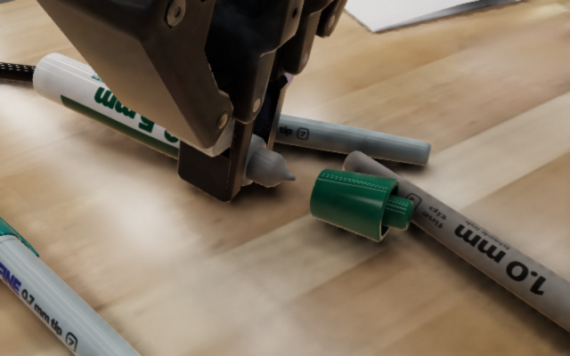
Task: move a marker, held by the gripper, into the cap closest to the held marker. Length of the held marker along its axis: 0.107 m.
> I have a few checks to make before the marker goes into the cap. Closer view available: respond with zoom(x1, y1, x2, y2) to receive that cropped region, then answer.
zoom(190, 80, 360, 250)
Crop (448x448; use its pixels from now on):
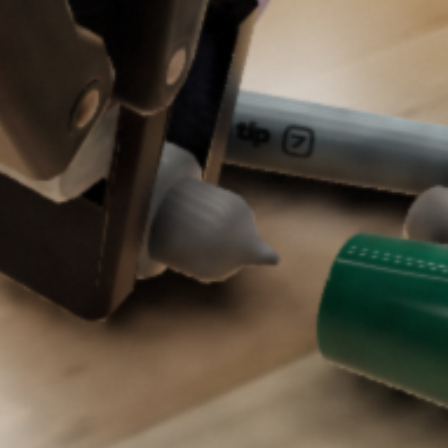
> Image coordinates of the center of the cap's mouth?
(343, 296)
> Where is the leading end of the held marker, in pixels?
(279, 261)
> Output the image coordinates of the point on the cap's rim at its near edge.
(325, 290)
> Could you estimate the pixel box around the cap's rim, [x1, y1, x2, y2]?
[318, 238, 367, 353]
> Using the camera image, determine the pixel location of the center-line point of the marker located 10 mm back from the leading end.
(209, 231)
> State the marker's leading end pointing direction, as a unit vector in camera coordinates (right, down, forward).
[0.87, 0.38, -0.31]
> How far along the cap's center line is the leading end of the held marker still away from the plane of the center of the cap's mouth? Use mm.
12 mm
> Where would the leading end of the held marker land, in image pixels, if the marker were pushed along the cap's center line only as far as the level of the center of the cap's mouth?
(366, 287)
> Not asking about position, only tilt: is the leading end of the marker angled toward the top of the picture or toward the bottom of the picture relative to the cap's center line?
Down
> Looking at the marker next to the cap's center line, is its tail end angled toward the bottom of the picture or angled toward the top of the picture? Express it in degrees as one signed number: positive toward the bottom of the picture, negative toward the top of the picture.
-7
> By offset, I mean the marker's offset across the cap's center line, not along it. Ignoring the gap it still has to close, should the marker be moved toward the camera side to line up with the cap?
Yes
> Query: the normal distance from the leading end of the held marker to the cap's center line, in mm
8 mm
